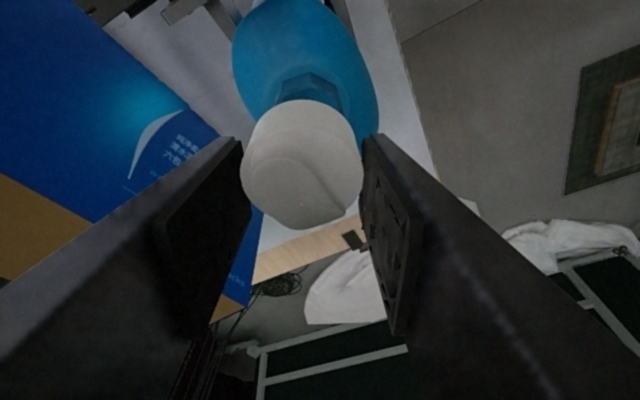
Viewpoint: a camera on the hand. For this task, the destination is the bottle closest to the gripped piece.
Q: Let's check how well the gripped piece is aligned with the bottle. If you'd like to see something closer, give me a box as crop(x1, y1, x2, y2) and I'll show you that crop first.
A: crop(220, 20, 420, 220)
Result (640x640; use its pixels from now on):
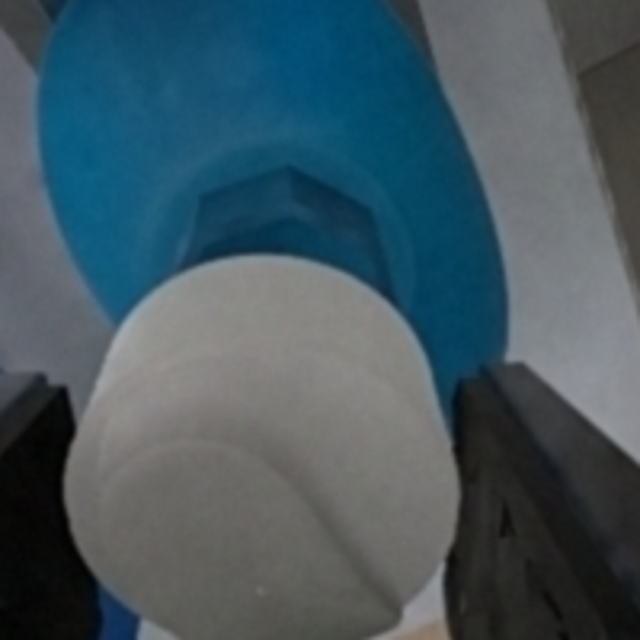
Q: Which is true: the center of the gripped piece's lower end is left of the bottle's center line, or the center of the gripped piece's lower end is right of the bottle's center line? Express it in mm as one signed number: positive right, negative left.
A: -1.7
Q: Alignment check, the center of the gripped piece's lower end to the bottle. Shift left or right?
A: right
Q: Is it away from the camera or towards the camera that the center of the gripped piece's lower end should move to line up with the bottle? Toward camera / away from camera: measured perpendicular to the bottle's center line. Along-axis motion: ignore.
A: towards
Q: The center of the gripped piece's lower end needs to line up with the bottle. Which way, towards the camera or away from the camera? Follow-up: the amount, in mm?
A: towards, 1.9 mm
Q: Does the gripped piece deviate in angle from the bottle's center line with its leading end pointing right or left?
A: right
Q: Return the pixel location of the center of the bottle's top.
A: [282, 329]
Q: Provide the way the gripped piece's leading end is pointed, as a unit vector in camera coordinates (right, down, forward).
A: [-0.01, -0.67, 0.75]
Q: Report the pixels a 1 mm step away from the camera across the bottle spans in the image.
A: 8.9
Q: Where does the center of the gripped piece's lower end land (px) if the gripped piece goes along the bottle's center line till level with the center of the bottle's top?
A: [267, 347]
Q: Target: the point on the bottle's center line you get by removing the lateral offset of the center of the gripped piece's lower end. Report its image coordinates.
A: [286, 398]
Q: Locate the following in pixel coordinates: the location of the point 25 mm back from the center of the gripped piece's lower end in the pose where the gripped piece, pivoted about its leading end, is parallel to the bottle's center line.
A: [271, 587]
